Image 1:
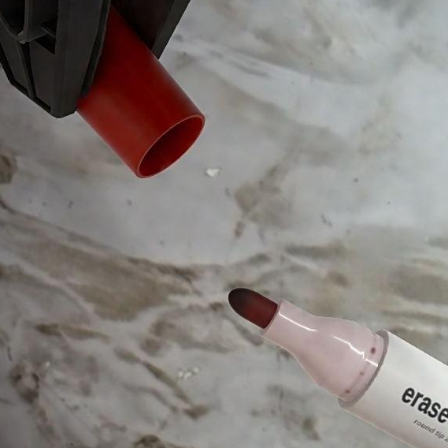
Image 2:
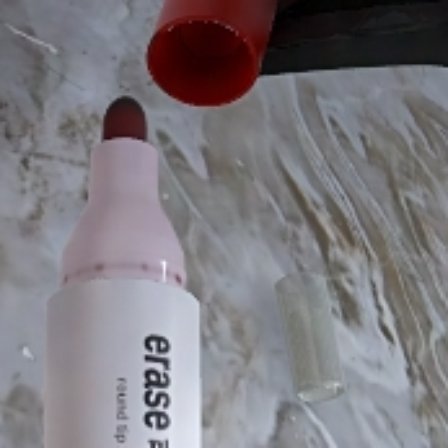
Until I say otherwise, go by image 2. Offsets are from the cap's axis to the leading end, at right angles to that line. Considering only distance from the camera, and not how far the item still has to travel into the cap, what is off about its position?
It is too close to the camera
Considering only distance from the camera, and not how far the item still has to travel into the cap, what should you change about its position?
Move it farther from the camera
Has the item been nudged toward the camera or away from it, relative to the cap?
Toward it
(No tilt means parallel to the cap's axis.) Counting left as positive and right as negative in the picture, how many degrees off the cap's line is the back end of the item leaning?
-14°
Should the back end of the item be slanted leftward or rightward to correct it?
It should be slanted leftward.
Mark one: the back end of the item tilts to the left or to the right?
right
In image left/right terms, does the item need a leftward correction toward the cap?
No
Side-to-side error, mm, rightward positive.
-7 mm
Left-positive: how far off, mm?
7 mm
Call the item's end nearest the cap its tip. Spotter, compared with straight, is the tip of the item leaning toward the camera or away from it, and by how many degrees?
Toward the camera, 22°
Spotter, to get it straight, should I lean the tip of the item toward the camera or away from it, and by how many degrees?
Away from the camera, 22°
